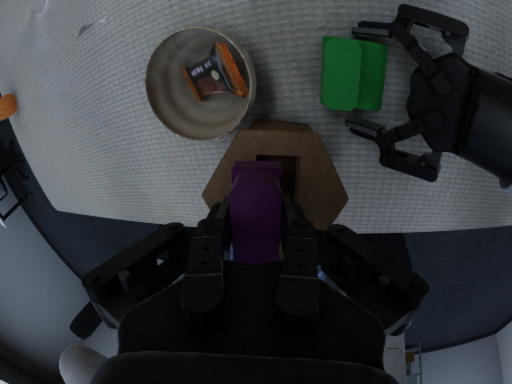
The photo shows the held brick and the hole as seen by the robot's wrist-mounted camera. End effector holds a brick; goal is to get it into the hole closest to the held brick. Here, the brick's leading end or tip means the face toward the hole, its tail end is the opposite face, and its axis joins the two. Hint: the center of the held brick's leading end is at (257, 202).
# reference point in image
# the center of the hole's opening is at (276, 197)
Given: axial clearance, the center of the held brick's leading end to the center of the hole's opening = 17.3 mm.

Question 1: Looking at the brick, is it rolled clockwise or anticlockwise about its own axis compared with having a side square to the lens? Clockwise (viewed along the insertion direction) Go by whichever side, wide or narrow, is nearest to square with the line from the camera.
anticlockwise

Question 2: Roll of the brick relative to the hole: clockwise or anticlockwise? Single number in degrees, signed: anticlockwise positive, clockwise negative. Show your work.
Across its leading end, its midline runs from (236, 202) to (278, 202)
Matched to the hole, that would run from (236, 202) to (278, 203)
So it's rolled about 1° anticlockwise
So: +1

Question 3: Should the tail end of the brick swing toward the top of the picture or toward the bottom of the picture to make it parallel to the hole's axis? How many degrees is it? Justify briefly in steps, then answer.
Leading end at (257, 202)
30 mm back along its center line: (256, 224)
If it were straight, that would be at (256, 214)
The difference has a component of 10.2 px toward the bottom of the picture
At about 1.59 px/mm, that's 10.2 / 1.59 = 6.4 mm
Its tail end leans asin(6.4 / 30) = 12° that way, so its leading end points toward the top of the picture
So: up, 12°

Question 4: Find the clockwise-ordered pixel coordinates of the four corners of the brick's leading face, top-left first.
(234, 160), (280, 160), (276, 238), (237, 237)

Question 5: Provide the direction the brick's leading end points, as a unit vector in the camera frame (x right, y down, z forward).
[0.03, -0.39, 0.92]

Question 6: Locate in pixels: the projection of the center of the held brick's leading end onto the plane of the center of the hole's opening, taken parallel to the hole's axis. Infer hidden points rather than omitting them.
(257, 197)
